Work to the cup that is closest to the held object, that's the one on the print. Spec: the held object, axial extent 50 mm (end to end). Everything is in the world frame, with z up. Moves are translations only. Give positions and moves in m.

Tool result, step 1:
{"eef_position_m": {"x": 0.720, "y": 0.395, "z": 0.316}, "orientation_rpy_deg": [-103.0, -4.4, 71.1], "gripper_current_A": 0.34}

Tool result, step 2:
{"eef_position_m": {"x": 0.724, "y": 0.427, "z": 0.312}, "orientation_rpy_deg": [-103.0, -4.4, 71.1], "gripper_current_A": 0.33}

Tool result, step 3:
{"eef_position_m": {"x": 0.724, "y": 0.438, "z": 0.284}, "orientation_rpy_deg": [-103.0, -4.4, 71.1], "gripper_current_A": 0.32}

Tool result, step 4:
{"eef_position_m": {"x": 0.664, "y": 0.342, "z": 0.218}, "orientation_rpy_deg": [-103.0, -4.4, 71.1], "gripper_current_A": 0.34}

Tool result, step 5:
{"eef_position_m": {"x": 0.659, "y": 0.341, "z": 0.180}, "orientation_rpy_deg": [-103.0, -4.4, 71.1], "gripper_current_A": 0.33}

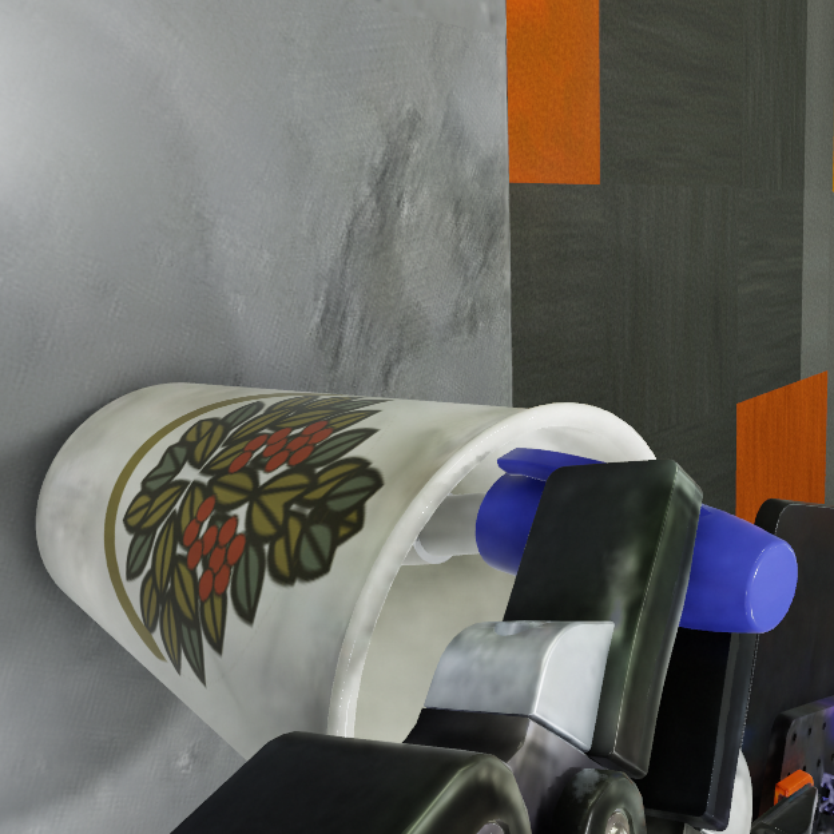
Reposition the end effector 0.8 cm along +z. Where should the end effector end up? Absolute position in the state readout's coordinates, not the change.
{"x": 0.659, "y": 0.341, "z": 0.188}

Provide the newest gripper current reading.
0.33 A

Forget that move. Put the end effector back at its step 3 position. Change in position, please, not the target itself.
{"x": 0.065, "y": 0.097, "z": 0.104}
